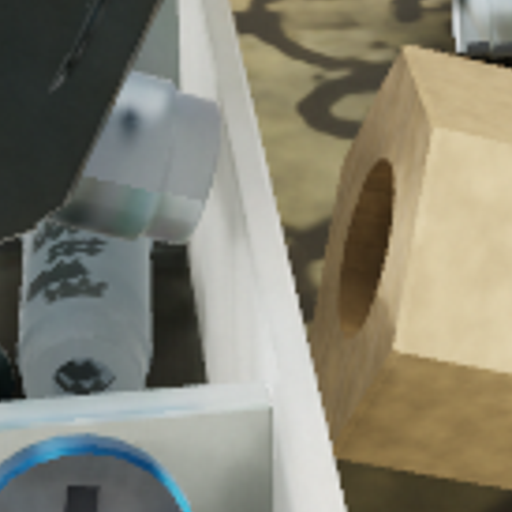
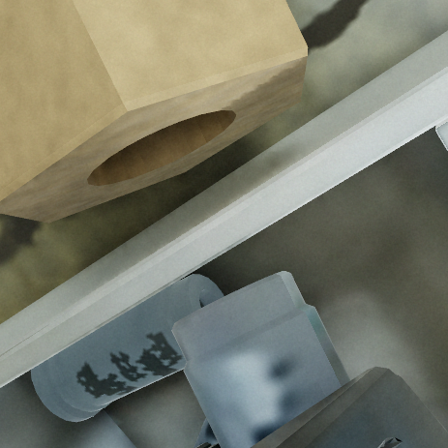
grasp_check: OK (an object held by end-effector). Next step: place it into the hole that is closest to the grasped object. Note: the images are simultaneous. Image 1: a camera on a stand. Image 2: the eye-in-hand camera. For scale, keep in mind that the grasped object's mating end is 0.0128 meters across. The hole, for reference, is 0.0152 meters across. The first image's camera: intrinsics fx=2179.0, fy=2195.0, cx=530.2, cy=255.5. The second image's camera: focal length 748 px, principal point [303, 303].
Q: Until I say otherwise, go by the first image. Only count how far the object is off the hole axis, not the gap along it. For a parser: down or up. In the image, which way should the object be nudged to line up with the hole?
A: down
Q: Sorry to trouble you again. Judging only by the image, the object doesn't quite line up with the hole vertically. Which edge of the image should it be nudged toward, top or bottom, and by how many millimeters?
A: Bottom, 3.1 mm
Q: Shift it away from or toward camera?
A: Away
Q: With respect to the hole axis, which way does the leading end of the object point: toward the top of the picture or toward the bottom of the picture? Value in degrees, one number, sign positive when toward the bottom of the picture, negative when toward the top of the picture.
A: 2
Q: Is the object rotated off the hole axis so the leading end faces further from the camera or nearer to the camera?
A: Further
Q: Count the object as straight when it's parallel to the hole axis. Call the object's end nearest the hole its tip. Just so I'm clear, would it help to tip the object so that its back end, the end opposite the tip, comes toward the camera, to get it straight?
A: No
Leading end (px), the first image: [200, 173]
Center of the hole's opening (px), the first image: [365, 248]
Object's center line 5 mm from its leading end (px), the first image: [138, 158]
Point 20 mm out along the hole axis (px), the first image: [124, 198]
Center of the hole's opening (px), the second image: [163, 149]
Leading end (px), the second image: [229, 297]
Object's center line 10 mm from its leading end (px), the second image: [279, 400]
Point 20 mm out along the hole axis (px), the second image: [257, 341]
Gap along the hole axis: 15.1 mm
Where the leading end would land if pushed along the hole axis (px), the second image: [152, 141]
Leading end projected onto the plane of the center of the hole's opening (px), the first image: [384, 213]
